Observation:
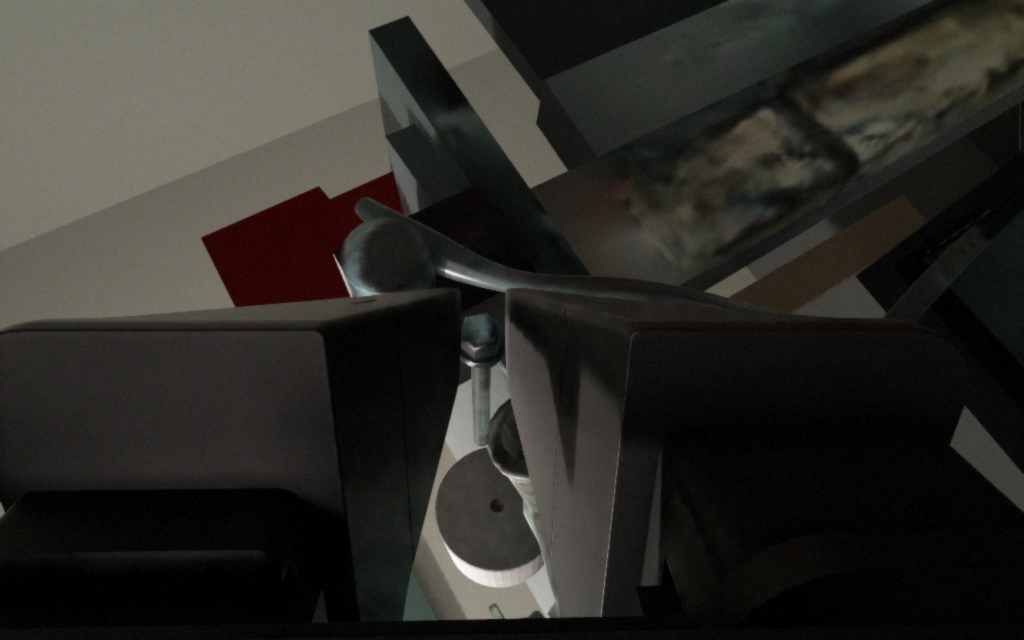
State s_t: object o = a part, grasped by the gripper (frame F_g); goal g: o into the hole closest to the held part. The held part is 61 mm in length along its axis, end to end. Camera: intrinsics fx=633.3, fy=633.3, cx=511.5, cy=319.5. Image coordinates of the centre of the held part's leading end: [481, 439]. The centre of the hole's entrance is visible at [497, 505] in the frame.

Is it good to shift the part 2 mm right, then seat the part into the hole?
No. Swing the part's back end 3° left, pivoting on its leading end. Then make that move, and slide it straight in.
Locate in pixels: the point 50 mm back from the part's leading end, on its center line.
[480, 354]
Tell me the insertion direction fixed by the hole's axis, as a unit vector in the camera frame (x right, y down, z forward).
[0.02, 0.51, 0.86]
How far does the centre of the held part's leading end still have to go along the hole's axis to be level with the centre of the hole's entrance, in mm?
Unclear from nearly end-on: about 66 to 91 mm. A look from the side would settle it.
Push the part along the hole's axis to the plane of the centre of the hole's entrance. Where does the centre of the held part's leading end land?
[492, 506]
